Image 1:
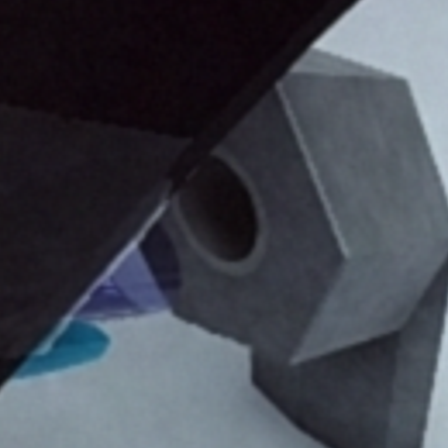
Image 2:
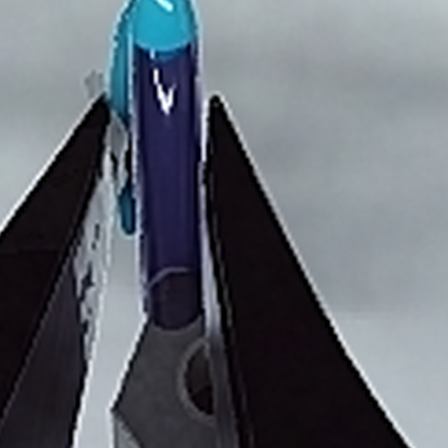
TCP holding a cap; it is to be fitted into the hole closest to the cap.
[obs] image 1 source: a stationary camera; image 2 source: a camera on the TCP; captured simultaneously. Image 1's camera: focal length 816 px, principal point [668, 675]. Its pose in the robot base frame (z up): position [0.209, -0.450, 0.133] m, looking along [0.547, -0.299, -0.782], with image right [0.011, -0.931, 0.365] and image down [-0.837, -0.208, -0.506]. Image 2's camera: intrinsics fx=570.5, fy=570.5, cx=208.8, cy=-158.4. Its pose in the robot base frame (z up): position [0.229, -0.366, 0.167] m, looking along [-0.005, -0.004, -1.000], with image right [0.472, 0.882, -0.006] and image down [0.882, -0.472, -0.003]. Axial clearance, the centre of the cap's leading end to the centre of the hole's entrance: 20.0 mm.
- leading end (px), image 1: [137, 257]
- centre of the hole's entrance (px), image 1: [216, 208]
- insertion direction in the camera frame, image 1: [0.35, -0.53, 0.77]
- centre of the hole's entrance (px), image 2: [218, 376]
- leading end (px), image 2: [174, 295]
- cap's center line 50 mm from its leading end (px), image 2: [165, 64]
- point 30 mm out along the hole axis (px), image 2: [216, 247]
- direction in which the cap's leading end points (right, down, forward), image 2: [0.01, 0.96, 0.28]
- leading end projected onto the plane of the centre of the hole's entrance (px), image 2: [176, 380]
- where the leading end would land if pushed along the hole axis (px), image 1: [266, 238]
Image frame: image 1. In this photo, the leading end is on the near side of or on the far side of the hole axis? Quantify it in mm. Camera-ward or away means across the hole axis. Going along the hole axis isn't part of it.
near side, 6.8 mm
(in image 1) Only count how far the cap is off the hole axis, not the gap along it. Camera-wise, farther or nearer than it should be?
Nearer
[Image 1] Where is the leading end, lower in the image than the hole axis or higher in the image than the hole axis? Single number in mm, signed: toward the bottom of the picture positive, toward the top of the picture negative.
4.0
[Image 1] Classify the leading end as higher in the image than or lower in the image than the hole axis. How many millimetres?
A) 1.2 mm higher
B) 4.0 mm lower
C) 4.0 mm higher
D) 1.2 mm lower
B
